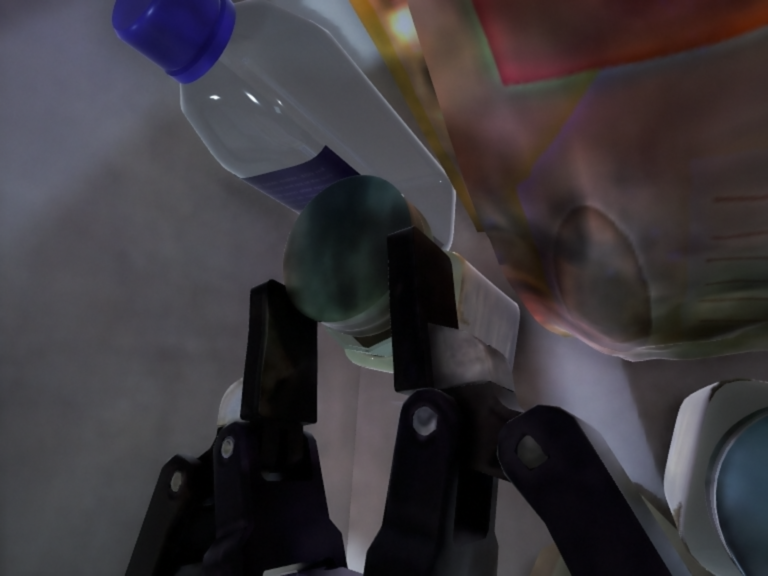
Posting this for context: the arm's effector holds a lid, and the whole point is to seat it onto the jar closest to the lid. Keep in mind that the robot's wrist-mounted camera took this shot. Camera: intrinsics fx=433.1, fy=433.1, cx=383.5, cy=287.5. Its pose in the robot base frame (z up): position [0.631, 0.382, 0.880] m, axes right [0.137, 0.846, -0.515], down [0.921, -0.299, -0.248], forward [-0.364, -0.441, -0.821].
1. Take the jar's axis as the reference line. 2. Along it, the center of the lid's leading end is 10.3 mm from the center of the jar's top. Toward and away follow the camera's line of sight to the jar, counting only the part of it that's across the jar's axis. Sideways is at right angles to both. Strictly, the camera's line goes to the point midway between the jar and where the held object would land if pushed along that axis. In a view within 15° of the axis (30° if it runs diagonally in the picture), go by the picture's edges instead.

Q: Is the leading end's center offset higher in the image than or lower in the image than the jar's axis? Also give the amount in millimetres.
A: higher, 9 mm

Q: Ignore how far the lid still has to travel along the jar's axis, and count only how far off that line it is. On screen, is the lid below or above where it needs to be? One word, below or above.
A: above

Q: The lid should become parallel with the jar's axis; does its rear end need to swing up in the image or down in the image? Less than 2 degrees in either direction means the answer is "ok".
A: down

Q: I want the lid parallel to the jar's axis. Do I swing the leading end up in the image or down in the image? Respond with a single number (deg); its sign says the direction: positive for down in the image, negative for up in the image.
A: -3

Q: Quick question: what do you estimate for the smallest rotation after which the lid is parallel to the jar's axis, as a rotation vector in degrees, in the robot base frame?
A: [2, 3, 0]

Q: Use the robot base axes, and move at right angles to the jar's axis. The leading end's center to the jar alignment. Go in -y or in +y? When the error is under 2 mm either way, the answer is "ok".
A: -y

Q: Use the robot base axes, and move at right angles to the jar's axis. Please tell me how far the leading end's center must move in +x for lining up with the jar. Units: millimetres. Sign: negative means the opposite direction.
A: 4

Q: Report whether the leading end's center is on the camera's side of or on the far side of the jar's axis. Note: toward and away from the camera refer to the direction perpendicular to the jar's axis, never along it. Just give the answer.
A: camera's side

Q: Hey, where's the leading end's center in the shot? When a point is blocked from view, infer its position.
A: (368, 264)

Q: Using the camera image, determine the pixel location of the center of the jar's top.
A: (366, 293)

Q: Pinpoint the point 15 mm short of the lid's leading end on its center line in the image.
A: (341, 246)

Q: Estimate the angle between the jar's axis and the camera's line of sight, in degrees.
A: 37 degrees

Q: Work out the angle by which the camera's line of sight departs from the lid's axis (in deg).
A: 38 degrees

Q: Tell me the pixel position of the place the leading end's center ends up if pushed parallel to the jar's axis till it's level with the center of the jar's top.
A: (386, 273)

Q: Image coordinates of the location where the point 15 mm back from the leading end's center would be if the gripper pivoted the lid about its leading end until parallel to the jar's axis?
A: (339, 249)
